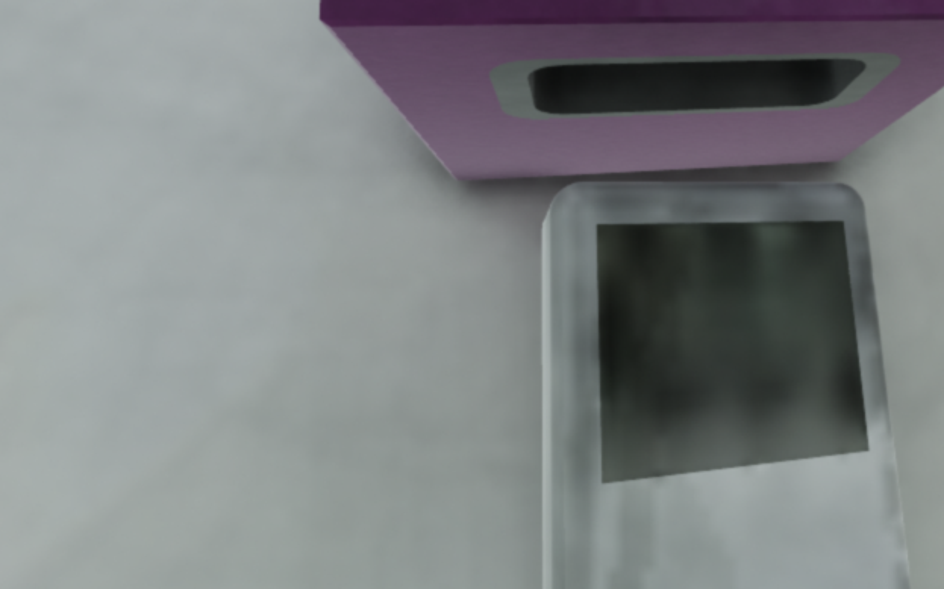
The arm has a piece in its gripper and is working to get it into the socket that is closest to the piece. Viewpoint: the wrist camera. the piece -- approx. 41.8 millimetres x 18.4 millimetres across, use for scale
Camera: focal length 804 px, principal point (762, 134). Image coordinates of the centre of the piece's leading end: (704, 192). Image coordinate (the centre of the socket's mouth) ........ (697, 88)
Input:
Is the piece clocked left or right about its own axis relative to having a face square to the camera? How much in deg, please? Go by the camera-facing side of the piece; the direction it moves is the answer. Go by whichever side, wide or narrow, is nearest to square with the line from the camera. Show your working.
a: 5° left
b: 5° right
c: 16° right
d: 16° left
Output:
Across its leading end, its midline runs from (552, 192) to (838, 191)
Square to the camera, that would run from (554, 202) to (849, 182)
So it's rolled about 16° right
Answer: c

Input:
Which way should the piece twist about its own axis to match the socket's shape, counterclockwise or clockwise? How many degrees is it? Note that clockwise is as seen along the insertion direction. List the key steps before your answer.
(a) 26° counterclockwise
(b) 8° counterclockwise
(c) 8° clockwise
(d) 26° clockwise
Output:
Across its leading end, its midline runs from (552, 192) to (838, 191)
Matched to the socket, that would run from (552, 197) to (844, 187)
So it's rolled about 8° clockwise
Answer: b

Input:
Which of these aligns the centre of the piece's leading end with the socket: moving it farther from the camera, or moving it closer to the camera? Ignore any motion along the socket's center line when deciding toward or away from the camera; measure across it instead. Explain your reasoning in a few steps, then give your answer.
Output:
Leading end at (704, 192), socket at (697, 88)
Gap along the axis ≈ 16.6 mm
Pushed straight in, it lands at (695, 75)
Its miss has a component of 12.6 px closer to the camera
Scale that way ≈ 2.05 px/mm
Offset = 12.6 / 2.05 = 6.1 mm
Answer: farther

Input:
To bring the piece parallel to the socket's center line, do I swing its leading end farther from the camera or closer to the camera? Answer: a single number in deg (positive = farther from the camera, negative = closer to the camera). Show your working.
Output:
Leading end at (704, 192)
30 mm back along its center line: (718, 426)
If it were straight, that would be at (722, 424)
The difference has a component of 1.8 px closer to the camera
At about 0.96 px/mm, that's 1.8 / 0.96 = 1.9 mm
Its tail end leans asin(1.9 / 30) = 4° that way, so its leading end points farther from the camera
Answer: -4
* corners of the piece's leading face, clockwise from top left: (559, 176), (863, 177), (816, 204), (547, 206)
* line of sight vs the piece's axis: 77°
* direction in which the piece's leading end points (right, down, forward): [-0.08, -0.95, 0.29]
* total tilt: 4°
